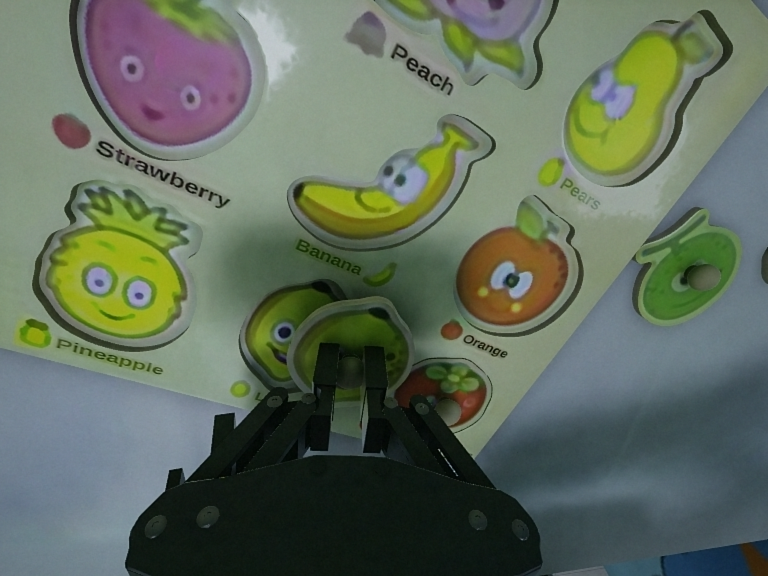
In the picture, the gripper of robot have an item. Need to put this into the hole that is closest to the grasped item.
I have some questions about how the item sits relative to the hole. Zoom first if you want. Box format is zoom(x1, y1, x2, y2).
zoom(110, 90, 520, 500)
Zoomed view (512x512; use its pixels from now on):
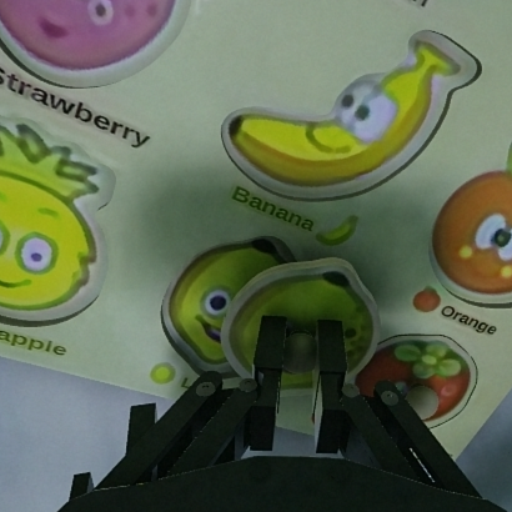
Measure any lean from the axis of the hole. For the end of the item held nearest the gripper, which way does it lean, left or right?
left
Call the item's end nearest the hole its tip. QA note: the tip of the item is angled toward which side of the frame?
Right
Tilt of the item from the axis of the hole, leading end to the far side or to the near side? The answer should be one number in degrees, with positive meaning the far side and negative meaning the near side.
-5
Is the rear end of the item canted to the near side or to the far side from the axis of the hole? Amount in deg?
5° to the far side
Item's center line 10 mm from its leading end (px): [300, 351]
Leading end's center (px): [301, 329]
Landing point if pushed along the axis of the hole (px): [298, 310]
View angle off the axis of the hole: 33°
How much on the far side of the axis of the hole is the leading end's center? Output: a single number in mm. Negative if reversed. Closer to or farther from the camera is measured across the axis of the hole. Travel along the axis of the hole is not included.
0.4
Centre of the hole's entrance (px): [241, 313]
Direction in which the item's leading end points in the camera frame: [-0.05, -0.51, 0.86]
